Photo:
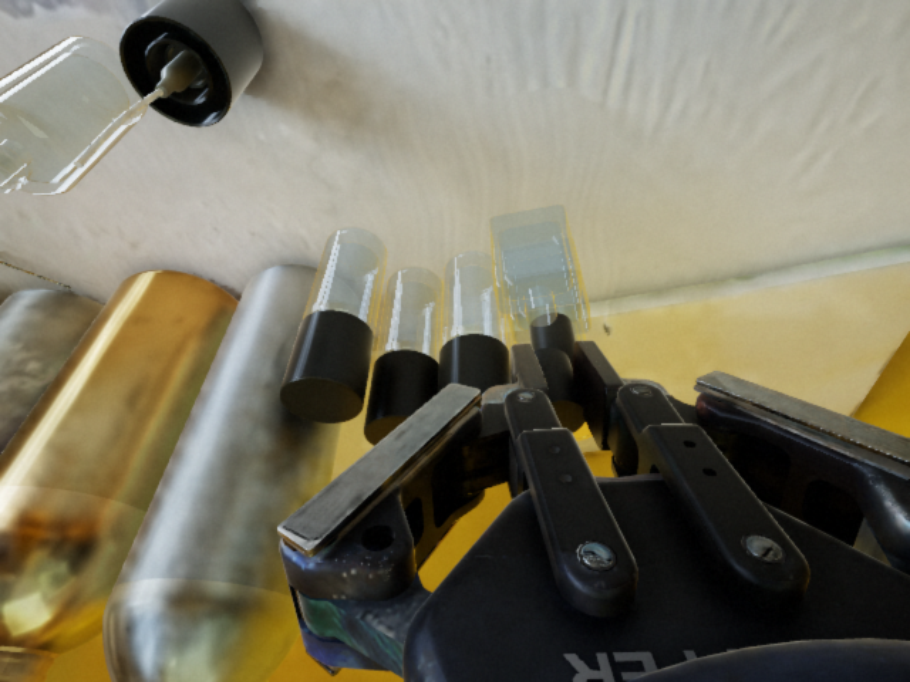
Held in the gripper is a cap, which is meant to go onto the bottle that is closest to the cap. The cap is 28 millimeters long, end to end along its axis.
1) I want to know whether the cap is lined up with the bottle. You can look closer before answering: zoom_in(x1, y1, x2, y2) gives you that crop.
zoom_in(400, 250, 620, 470)
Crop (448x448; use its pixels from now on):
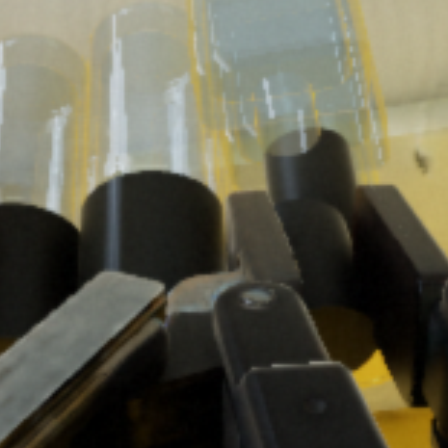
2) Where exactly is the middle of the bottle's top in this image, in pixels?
[288, 135]
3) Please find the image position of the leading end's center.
[295, 237]
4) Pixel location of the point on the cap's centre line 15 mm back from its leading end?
[310, 293]
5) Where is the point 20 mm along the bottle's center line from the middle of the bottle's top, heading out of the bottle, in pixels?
[300, 213]
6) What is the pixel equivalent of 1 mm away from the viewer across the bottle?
3.4
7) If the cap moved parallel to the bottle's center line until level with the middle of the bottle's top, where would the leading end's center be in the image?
[284, 159]
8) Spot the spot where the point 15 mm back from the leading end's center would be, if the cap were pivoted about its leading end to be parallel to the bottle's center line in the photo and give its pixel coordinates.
[305, 303]
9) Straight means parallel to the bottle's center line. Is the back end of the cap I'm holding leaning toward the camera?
Yes.
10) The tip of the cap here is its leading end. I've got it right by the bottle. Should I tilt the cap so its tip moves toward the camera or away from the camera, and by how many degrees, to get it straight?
Tip toward the camera, 10°
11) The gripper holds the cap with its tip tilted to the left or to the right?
The tip is tilted to the left.
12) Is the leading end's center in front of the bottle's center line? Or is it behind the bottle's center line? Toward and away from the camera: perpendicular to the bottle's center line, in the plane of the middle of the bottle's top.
behind
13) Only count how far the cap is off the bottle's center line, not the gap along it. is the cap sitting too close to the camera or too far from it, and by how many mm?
too far from the camera, 7.0 mm
